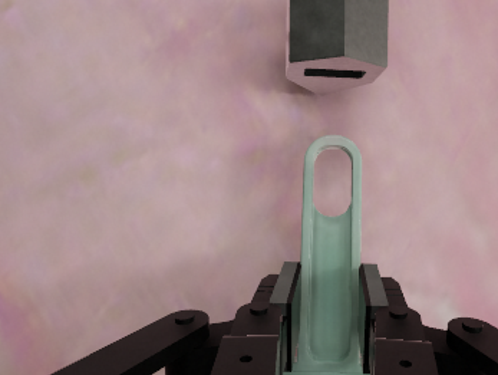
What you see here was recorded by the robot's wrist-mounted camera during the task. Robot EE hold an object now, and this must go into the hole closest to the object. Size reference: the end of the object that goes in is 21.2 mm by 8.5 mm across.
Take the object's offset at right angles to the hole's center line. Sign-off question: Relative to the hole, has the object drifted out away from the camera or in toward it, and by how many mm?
In toward the camera, 3 mm

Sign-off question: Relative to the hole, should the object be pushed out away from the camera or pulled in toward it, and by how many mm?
Out away from the camera, 3 mm

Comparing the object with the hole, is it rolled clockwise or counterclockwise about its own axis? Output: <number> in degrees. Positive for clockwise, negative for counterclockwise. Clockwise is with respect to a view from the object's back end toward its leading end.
-9

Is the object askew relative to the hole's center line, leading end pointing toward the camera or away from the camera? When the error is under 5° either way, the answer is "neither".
neither

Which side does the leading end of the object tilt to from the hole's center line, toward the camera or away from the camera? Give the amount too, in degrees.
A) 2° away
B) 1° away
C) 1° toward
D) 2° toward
A
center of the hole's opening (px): (334, 73)
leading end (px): (333, 136)
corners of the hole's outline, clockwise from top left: (305, 68), (367, 71), (361, 78), (302, 75)
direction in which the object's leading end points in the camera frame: [0.02, -1.00, 0.02]
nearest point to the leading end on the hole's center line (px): (333, 137)
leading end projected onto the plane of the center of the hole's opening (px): (334, 70)
